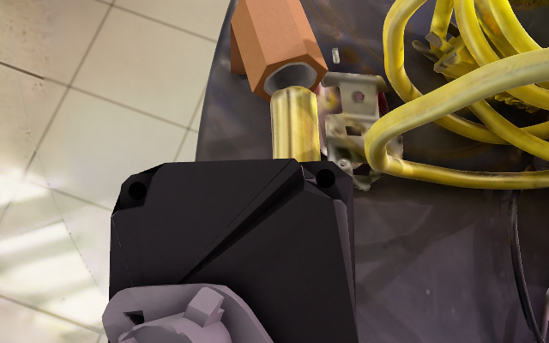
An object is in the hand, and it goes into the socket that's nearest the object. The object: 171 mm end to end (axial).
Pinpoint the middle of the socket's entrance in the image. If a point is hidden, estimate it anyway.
(290, 81)
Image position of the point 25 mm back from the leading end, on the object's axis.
(296, 149)
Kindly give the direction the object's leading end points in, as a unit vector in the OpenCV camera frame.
[-0.05, -0.98, 0.18]
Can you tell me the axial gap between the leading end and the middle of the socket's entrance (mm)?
4 mm
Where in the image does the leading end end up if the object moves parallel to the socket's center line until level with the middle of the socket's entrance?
(289, 81)
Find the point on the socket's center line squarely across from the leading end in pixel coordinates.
(293, 89)
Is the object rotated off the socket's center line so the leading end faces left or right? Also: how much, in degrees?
right, 15°
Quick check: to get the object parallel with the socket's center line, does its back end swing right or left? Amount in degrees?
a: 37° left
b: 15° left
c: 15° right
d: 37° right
c
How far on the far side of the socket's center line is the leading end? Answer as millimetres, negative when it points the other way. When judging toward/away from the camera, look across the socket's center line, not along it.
0
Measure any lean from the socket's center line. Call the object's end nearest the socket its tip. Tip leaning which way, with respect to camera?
Toward the camera.
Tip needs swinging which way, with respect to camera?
Away from the camera.
